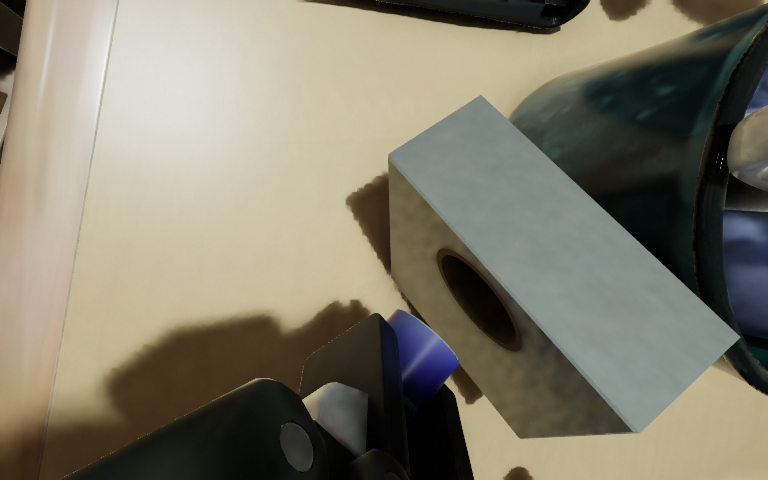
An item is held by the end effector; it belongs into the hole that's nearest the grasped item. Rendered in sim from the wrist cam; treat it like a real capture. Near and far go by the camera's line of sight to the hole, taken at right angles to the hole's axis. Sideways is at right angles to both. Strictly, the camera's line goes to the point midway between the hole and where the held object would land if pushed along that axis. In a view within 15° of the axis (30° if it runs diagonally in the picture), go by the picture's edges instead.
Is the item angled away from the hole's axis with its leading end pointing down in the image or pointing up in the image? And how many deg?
up, 12°
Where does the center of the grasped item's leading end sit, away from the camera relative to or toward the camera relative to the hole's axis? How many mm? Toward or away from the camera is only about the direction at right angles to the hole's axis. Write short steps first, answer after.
Leading end at (427, 335), hole at (476, 299)
Gap along the axis ≈ 12.5 mm
Pushed straight in, it lands at (468, 303)
Its miss has a component of 8.4 px away from the camera
Scale that way ≈ 1.28 px/mm
Offset = 8.4 / 1.28 = 6.6 mm
Answer: away, 6.6 mm
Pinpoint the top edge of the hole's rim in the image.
(442, 257)
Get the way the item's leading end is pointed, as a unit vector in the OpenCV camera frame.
[0.66, -0.70, 0.28]
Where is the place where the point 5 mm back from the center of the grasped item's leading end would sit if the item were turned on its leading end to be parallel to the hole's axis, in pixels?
(410, 348)
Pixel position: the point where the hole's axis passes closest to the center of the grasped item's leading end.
(432, 333)
